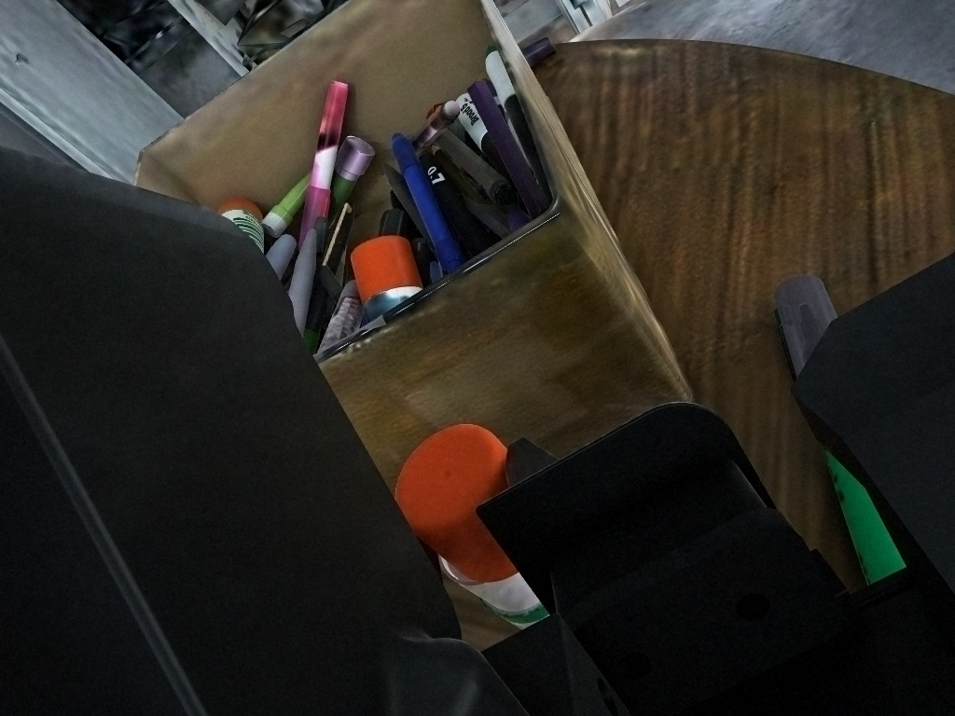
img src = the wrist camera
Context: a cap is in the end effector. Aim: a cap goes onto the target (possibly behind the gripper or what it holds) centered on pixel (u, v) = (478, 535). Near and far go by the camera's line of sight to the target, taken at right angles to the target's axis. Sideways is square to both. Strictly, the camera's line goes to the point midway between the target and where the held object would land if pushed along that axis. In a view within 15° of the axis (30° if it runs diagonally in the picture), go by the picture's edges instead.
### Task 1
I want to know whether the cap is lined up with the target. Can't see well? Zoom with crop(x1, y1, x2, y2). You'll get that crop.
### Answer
crop(380, 430, 660, 710)
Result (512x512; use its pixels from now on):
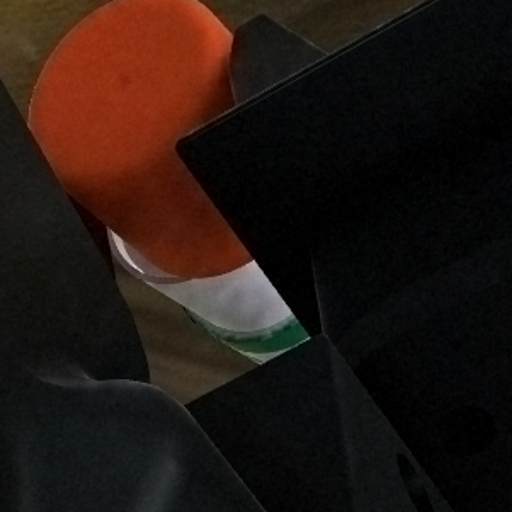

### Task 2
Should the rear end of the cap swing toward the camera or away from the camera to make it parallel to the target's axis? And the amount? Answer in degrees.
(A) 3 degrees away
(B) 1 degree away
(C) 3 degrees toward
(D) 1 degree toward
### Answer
C

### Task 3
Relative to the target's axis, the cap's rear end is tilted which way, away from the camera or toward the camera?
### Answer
Away

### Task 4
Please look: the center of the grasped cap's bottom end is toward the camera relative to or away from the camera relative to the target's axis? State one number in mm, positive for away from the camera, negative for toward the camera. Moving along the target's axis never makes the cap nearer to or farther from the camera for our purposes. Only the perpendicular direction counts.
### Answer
-6

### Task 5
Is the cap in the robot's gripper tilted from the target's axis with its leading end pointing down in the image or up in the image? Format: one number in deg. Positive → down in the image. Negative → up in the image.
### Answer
4
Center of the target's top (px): (181, 193)
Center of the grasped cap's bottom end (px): (218, 176)
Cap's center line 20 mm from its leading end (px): (133, 96)
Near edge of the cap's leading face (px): (290, 227)
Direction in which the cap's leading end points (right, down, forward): [0.49, 0.59, 0.64]
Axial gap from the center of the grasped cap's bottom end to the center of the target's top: 3 mm
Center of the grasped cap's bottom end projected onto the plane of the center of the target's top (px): (231, 186)
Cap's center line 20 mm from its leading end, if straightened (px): (130, 110)
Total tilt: 5 degrees
